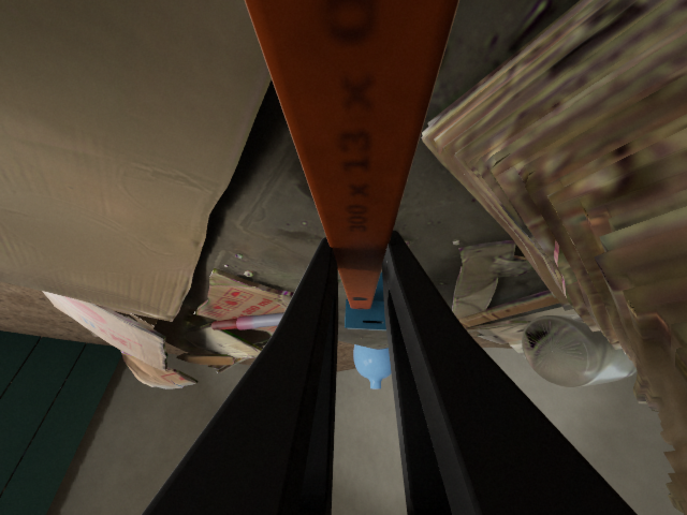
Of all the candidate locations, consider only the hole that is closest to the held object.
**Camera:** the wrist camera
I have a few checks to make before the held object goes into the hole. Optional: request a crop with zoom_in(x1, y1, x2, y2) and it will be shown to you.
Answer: zoom_in(310, 250, 420, 360)
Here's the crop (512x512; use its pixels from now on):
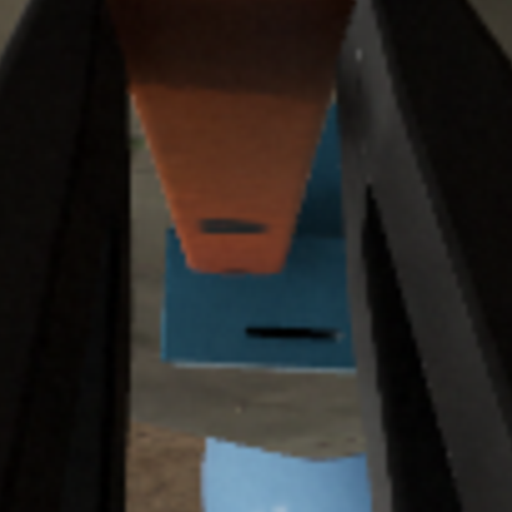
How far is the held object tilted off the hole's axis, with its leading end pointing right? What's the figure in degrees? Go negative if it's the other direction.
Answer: 0
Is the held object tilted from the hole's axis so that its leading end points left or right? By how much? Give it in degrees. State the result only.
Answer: 0°
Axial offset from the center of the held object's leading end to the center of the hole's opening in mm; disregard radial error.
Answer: Hard to tell when looking along the axis: about 0 to 17 mm. A side view would settle it.
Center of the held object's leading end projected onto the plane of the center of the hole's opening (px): (236, 273)
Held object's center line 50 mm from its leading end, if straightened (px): (232, 231)
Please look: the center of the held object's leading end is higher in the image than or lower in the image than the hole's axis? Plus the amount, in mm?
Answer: Higher, 9.5 mm
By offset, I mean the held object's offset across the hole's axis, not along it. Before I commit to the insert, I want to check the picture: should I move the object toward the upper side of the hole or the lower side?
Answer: Move it toward the lower side in the picture.
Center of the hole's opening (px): (294, 333)
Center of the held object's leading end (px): (236, 272)
